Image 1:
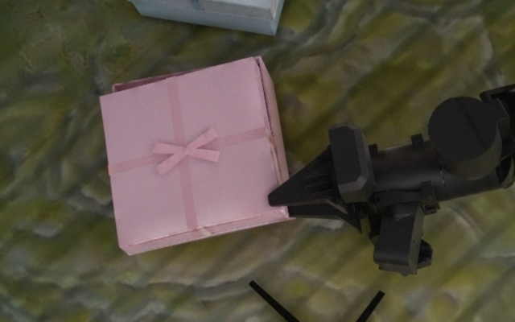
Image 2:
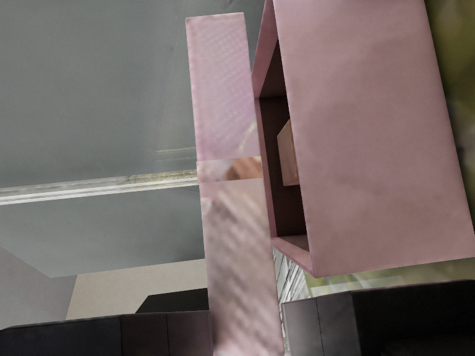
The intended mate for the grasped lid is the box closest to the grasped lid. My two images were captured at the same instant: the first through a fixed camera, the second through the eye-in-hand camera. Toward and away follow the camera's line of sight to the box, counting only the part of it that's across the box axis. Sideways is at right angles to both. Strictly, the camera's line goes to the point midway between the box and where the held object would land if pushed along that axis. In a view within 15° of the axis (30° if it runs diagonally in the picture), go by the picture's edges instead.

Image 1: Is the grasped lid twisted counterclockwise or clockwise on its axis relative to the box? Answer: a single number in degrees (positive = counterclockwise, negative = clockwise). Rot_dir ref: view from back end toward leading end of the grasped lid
1
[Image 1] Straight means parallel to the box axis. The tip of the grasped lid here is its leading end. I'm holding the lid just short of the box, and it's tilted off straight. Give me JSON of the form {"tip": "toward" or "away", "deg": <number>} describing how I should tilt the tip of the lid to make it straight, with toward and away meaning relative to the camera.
{"tip": "away", "deg": 2}
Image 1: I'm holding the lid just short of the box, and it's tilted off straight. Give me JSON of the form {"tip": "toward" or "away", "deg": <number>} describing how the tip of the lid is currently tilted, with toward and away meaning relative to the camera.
{"tip": "toward", "deg": 2}
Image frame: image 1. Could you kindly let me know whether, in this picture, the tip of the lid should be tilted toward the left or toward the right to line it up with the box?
The tip should be tilted toward the left.
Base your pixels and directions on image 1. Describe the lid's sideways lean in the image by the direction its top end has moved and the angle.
Left, 3°
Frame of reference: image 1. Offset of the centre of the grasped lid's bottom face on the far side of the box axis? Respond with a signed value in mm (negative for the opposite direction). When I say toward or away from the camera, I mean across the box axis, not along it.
-22.3
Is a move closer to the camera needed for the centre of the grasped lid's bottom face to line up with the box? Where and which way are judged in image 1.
No
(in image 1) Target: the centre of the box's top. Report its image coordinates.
(196, 139)
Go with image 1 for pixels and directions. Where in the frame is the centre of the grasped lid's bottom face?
(196, 160)
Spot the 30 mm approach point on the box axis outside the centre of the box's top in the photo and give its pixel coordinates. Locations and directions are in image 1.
(190, 129)
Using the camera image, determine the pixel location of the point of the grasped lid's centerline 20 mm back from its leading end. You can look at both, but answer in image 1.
(190, 154)
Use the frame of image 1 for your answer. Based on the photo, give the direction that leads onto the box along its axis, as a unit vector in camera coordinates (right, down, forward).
[0.16, 0.31, 0.94]
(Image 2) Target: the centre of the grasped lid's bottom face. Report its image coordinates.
(255, 185)
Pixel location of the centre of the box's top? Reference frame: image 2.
(265, 149)
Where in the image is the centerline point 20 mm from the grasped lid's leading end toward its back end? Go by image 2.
(227, 188)
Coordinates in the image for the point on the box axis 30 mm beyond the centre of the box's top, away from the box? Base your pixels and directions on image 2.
(224, 154)
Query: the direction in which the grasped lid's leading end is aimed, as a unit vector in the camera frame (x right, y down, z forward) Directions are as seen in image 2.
[0.99, -0.11, -0.01]
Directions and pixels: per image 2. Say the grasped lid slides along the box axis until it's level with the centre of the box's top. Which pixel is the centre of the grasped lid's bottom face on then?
(269, 183)
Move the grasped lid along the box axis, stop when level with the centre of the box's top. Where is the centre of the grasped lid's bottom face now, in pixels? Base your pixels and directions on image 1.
(198, 164)
